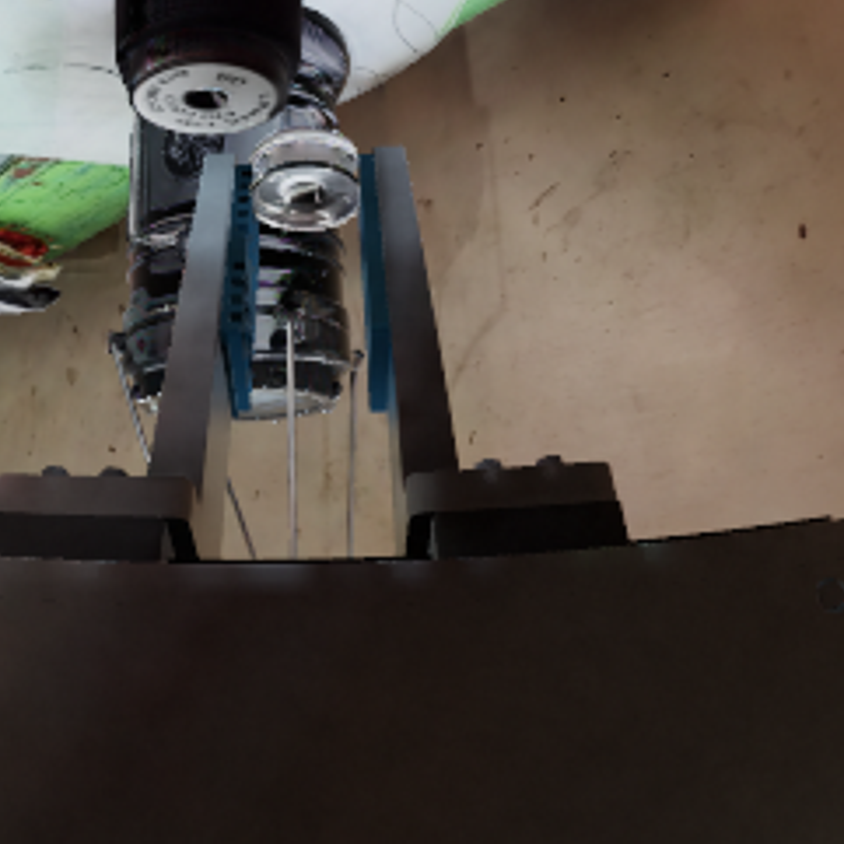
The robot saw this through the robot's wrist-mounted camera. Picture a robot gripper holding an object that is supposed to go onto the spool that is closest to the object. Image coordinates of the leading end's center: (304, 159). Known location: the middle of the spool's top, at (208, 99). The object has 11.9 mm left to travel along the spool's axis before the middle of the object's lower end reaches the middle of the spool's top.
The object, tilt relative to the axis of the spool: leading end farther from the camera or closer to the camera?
Farther

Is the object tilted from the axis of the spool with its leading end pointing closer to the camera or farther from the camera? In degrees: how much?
Farther, 12 degrees

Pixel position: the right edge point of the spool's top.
(289, 97)

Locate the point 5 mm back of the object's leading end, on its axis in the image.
(305, 180)

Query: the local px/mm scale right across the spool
5.1

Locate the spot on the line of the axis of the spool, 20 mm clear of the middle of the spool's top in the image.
(207, 192)

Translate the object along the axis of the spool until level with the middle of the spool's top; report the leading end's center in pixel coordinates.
(302, 105)

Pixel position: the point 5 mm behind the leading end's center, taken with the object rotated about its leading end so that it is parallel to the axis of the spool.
(305, 182)

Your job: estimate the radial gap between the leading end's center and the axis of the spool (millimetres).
18.9 mm
